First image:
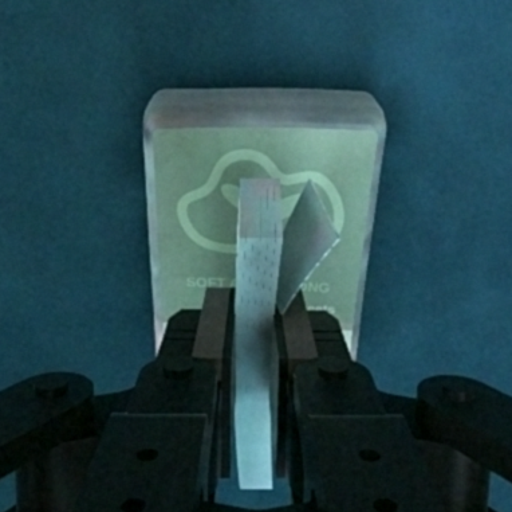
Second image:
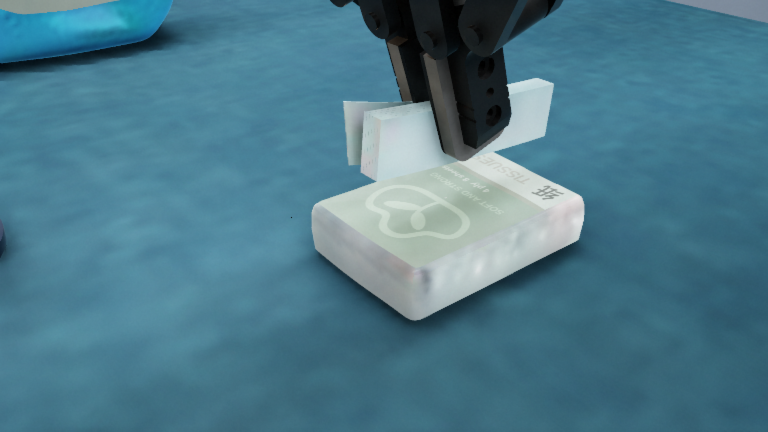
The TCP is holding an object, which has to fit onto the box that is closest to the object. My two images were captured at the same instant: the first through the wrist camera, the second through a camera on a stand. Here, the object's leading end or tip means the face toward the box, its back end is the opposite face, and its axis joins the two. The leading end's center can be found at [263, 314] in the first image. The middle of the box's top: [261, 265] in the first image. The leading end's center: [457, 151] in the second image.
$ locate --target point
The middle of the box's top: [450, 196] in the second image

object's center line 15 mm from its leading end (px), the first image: [264, 366]
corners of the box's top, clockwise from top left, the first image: [149, 125], [379, 129], [351, 378], [163, 377]
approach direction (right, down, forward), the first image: [-0.02, -0.49, 0.87]
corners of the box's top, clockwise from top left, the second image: [315, 201], [477, 143], [582, 191], [414, 268]
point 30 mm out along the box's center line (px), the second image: [454, 111]
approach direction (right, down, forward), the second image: [0.00, 0.87, 0.50]
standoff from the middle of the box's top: 15.6 mm
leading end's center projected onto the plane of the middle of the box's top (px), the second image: [455, 194]
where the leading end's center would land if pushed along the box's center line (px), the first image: [262, 273]

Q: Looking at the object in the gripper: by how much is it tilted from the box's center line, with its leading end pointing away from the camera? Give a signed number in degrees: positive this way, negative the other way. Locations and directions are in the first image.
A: -5

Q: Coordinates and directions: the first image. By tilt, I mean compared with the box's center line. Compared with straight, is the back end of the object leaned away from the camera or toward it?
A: Away from the camera

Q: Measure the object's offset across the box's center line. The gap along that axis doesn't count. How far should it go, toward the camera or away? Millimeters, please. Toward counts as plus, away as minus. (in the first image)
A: +2.3 mm

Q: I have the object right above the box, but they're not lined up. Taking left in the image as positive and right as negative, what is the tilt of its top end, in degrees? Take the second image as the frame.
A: -3°

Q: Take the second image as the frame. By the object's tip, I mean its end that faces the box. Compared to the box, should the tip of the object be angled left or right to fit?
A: Right.

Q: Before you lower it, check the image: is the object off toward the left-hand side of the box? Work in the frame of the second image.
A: No
